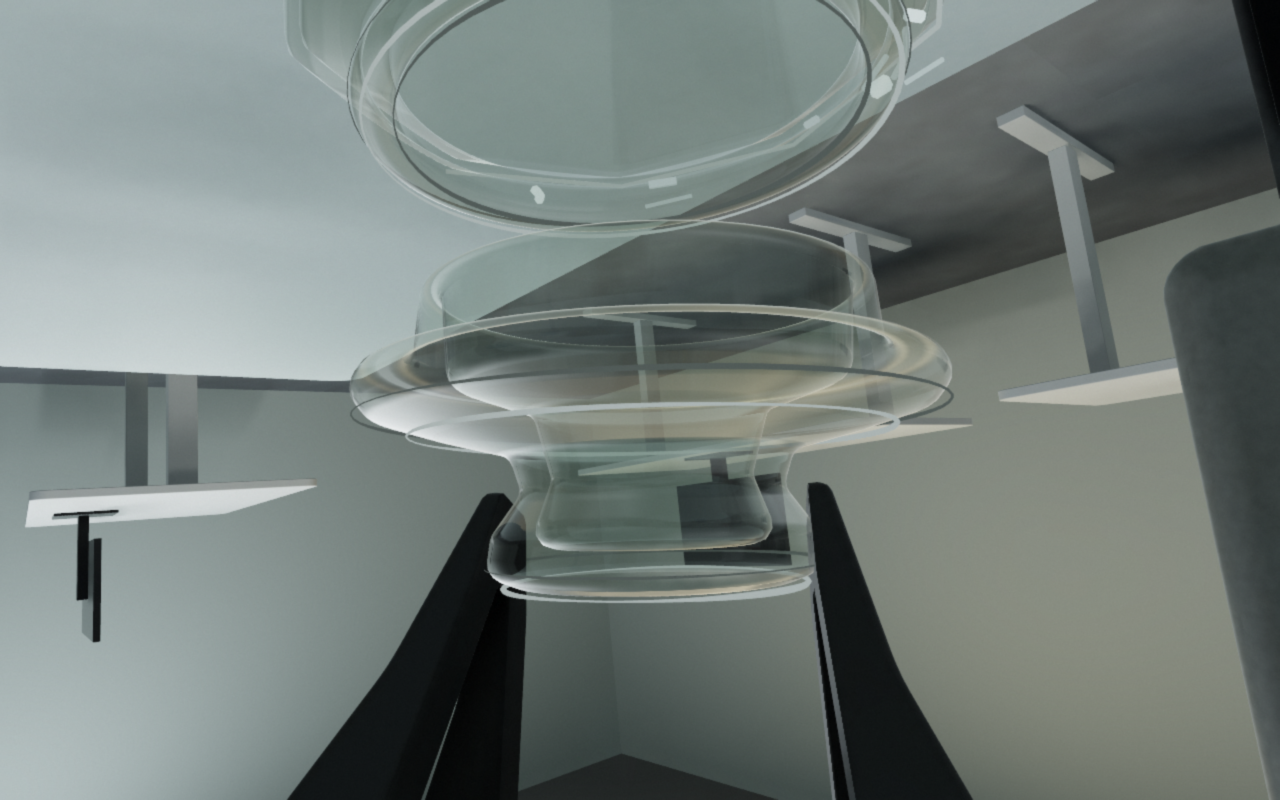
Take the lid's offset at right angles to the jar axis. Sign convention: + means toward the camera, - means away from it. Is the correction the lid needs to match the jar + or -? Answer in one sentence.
The correction is +.

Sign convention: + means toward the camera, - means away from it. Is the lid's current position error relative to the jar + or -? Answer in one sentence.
The error is -.

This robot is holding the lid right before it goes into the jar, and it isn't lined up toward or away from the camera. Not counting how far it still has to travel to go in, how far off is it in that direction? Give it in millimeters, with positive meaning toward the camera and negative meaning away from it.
-2 mm

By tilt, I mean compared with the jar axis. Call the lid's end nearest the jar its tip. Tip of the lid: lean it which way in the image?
Left

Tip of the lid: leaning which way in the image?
Right

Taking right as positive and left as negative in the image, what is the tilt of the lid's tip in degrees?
4°
